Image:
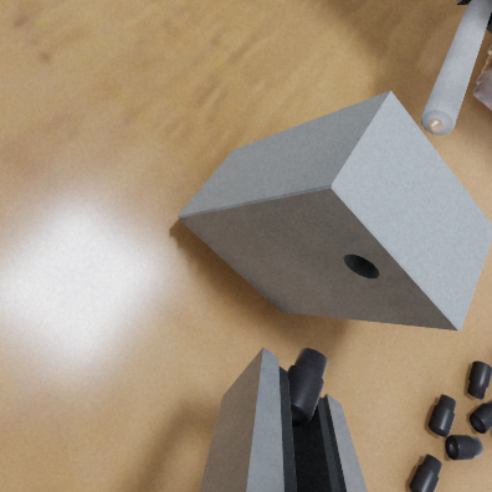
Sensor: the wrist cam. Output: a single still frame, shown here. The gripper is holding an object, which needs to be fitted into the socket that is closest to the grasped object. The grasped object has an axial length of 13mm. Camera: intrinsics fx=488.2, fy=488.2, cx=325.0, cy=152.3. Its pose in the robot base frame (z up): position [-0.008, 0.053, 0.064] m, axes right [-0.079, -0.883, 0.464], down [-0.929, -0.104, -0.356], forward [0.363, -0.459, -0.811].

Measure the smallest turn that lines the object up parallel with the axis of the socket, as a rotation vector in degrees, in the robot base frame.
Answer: [-7, -10, 0]
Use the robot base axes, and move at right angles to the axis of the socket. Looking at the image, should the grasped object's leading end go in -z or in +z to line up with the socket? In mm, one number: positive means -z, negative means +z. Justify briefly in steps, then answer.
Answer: Move right ≈ 0.1 mm, along [-0.55, -0.74, 0.38]
Move away from the camera ≈ -1.8 mm, along [-0.23, -0.31, -0.92]
z: 0.1 × 0.38 + -1.8 × -0.92 = 1.7 mm
=> -1.7
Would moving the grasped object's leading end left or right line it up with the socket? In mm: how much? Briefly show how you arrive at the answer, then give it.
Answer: Leading end at [314, 357], socket at [361, 266]
Gap along the axis ≈ 23.0 mm
Pushed straight in, it lands at [359, 269]
Its miss has a component of 0.3 px left
Scale that way ≈ 4.24 px/mm
Offset = 0.3 / 4.24 = 0.1 mm
=> right, 0.1 mm
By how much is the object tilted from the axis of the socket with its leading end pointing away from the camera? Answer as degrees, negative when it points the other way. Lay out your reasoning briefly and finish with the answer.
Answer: Leading end at [314, 357]
10 mm back along its center line: [295, 402]
If it were straight, that would be at [290, 402]
The difference has a component of 1.8 px towards the camera
At about 0.9 px/mm, that's 1.8 / 0.9 = 2.0 mm
Its back end leans asin(2.0 / 10) = 12° that way, so its leading end points away from the camera
=> 12
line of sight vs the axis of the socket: 65°
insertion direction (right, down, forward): [0.46, -0.68, 0.56]
